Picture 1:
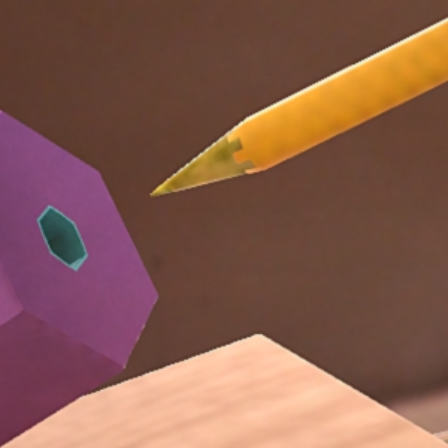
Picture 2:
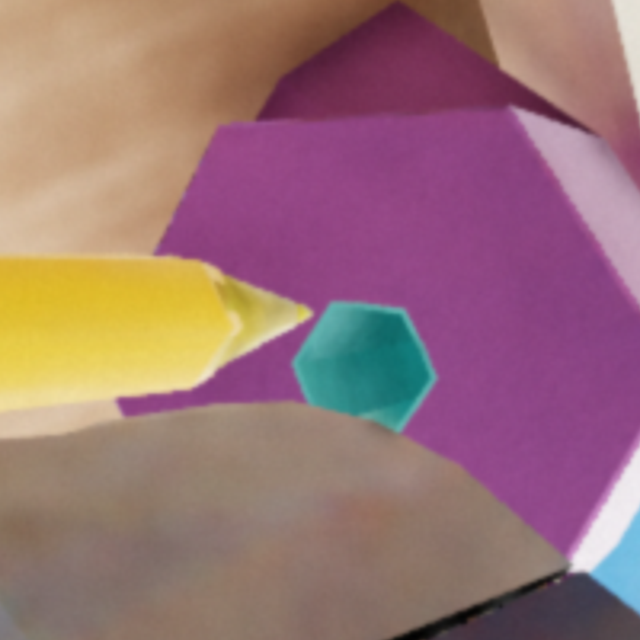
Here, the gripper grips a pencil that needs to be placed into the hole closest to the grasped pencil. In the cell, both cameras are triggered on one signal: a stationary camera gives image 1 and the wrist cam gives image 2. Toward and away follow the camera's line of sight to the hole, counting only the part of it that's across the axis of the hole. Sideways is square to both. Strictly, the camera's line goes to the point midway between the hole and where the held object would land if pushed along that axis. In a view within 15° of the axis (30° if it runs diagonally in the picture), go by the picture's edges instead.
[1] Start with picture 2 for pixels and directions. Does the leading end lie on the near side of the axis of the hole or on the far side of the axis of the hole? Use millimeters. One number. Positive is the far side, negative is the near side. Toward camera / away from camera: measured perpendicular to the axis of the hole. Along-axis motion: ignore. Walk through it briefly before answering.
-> Picture 2: leading end at (310, 312), hole at (363, 370)
Picture 1: leading end at (151, 195), hole at (62, 237)
Let g be the gap along the axis, d the offset away from picture 2's camera, and s the offset downward in picture 2
s ≈ -4.7 mm
In picture 2 it looks 2.4 mm out along the axis: 0.28 g + 0.96 d + 0.06 s = 2.4
In picture 1 it looks 14.7 mm out along the axis: 0.87 g + 0.4 d + 0.29 s = 14.7
Solving: g = 19.8 mm, d = -3.0 mm
Final answer: -3.0
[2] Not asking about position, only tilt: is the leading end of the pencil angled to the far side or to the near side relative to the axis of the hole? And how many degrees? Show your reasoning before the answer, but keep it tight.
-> If it were straight, the pencil would be seen about 18° from end-on
It's seen about 26° from end-on
Its tail end leans 26 - 18 = 8° to the far side, so its leading end points to the near side
Final answer: 8° to the near side
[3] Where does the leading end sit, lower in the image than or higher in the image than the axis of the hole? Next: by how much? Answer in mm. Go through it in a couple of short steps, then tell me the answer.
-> Leading end at (310, 312), hole at (363, 370)
Gap along the axis ≈ 19.9 mm
Pushed straight in, it lands at (389, 304)
Its miss has a component of 60.9 px toward the top of the picture
Scale that way ≈ 12.98 px/mm
Offset = 60.9 / 12.98 = 4.7 mm
Final answer: 4.7 mm higher
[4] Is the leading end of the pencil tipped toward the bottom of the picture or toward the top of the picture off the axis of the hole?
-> down
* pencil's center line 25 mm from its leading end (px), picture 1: (291, 126)
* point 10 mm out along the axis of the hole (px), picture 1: (109, 206)
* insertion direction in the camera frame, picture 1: [-0.76, 0.42, 0.50]
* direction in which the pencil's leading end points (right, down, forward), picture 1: [-0.85, 0.36, 0.39]
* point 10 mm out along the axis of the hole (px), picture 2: (324, 379)
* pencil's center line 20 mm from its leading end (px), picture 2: (153, 321)
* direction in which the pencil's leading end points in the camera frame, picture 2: [0.60, 0.01, 0.80]
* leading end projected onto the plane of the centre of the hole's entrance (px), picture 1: (56, 258)
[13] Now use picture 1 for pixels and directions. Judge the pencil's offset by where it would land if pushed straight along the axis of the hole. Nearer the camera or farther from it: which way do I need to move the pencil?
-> Farther from it.
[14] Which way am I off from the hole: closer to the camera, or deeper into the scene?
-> Closer to the camera.
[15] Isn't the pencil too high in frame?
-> No
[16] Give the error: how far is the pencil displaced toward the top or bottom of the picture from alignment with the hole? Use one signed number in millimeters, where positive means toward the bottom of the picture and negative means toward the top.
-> +2.0 mm
